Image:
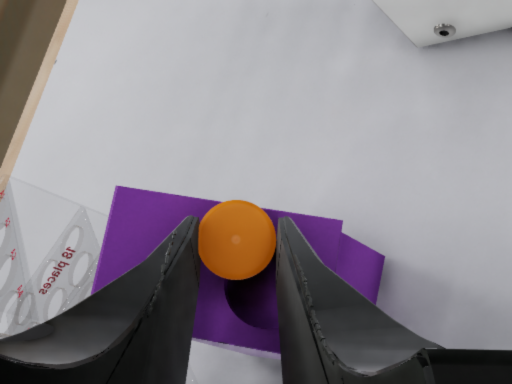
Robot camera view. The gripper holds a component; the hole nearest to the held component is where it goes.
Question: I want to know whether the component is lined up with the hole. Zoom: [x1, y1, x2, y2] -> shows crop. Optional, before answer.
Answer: [140, 134, 390, 384]
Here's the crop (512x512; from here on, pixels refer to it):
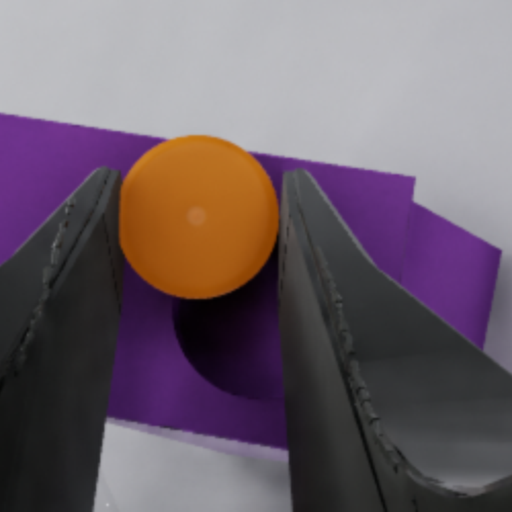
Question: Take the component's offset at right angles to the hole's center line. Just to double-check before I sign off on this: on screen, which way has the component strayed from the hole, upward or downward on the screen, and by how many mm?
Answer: Upward, 11.8 mm
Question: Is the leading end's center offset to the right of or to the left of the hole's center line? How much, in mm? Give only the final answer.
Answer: Left, 7.9 mm
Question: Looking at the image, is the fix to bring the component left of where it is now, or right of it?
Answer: The fix is to bring it right.
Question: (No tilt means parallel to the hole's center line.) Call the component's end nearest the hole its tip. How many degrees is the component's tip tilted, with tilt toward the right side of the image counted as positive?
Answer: -4°
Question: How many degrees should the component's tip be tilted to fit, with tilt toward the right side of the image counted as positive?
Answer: 4°
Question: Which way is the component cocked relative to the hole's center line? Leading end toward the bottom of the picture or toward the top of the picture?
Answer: Up
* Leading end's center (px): (200, 218)
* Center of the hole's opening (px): (260, 308)
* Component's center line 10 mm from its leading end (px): (196, 215)
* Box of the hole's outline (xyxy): [172, 220, 348, 399]
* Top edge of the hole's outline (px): (259, 220)
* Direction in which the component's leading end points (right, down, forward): [0.02, 0.12, 0.99]
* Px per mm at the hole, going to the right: 7.4
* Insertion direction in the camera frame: [0.08, 0.22, 0.97]
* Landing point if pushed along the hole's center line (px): (202, 221)
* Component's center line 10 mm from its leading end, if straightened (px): (191, 207)
